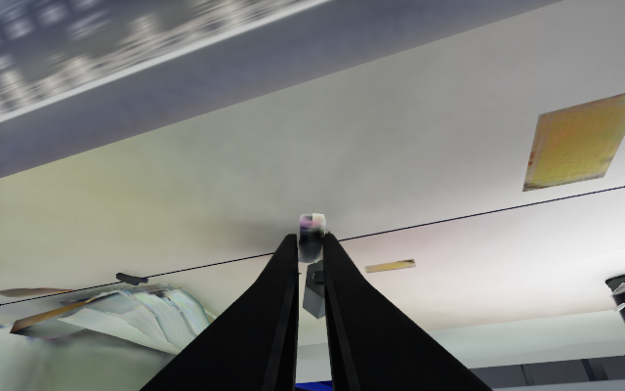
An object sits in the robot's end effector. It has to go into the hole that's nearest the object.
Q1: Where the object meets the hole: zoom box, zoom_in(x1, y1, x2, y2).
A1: zoom_in(250, 180, 370, 300)
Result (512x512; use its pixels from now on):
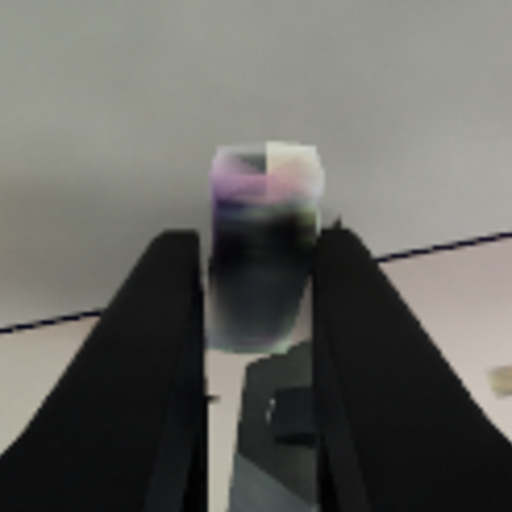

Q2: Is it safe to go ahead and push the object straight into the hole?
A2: No. Move the object 7.1 mm right and 3.9 mm closer to the camera. Then guide it straight in.
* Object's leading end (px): [247, 328]
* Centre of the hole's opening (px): [320, 416]
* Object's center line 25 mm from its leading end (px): [265, 179]
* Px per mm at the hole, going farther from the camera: 11.7
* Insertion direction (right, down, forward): [-0.06, 0.55, 0.83]
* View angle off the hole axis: 22°
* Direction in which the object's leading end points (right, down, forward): [-0.06, 0.54, 0.84]
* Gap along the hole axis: 5.8 mm
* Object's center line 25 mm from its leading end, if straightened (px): [265, 173]
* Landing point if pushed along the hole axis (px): [243, 356]
